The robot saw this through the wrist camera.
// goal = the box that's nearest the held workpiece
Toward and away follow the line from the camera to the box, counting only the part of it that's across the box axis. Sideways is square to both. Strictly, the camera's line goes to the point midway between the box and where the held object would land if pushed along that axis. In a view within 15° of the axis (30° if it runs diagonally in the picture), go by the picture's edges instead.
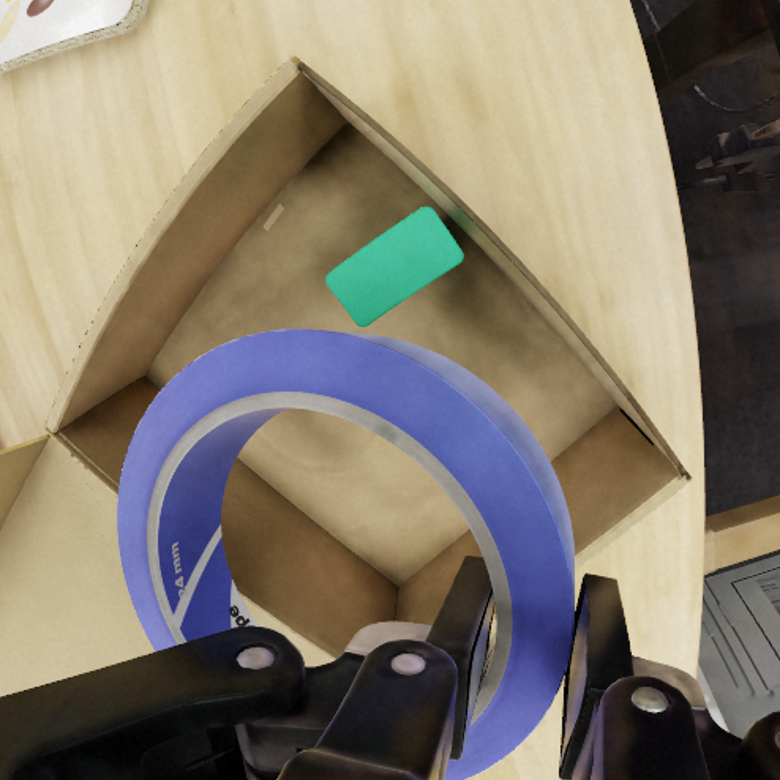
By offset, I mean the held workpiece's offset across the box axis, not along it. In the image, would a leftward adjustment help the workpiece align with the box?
Yes

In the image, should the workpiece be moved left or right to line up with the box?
Left

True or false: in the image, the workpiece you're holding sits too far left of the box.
False

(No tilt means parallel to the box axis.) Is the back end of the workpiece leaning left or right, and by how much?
Left, 17.0°

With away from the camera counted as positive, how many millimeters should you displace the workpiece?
-6.7 mm

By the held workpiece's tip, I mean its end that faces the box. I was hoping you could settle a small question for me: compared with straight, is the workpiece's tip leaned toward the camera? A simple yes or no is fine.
No

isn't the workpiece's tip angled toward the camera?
no

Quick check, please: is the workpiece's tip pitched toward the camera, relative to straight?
No
